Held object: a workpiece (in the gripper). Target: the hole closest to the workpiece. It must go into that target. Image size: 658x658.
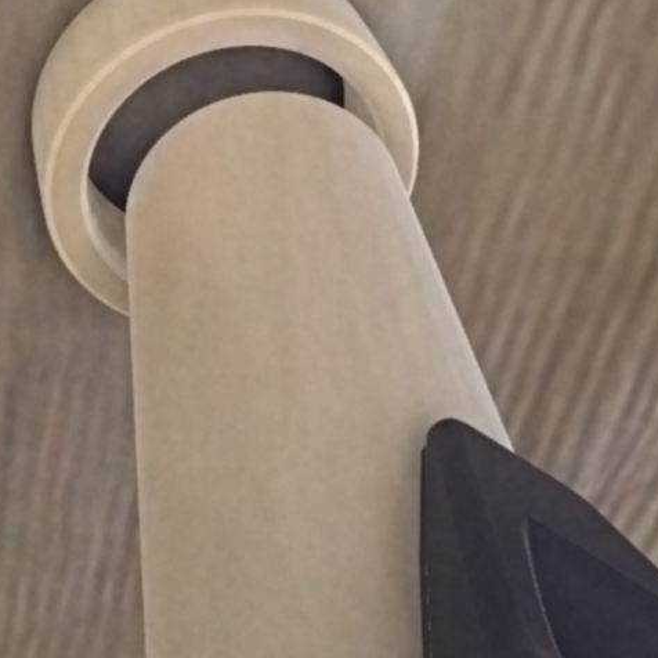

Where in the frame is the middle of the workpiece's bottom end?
(265, 217)
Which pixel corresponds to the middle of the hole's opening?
(238, 184)
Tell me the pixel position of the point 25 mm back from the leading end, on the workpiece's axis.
(296, 356)
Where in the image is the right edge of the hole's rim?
(381, 127)
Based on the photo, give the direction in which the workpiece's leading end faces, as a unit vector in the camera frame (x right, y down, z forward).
[-0.14, -0.45, 0.88]
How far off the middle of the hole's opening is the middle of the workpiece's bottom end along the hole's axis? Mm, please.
4 mm
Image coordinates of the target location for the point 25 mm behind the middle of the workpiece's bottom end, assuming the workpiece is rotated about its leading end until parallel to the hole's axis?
(326, 368)
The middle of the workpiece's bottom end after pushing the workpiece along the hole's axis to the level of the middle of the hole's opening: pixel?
(257, 195)
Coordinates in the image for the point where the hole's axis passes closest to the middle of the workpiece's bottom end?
(247, 205)
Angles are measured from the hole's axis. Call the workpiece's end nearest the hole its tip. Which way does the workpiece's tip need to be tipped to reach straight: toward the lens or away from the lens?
Toward the lens, by 6°.
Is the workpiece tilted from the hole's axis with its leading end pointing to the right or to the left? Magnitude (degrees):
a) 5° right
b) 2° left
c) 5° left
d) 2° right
a
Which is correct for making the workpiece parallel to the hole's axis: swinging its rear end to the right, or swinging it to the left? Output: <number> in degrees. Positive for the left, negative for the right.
-5
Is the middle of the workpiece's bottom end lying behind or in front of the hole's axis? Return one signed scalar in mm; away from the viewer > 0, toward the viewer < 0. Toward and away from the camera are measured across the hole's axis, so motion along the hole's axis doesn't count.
2
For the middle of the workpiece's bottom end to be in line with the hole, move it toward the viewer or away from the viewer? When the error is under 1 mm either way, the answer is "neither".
Toward
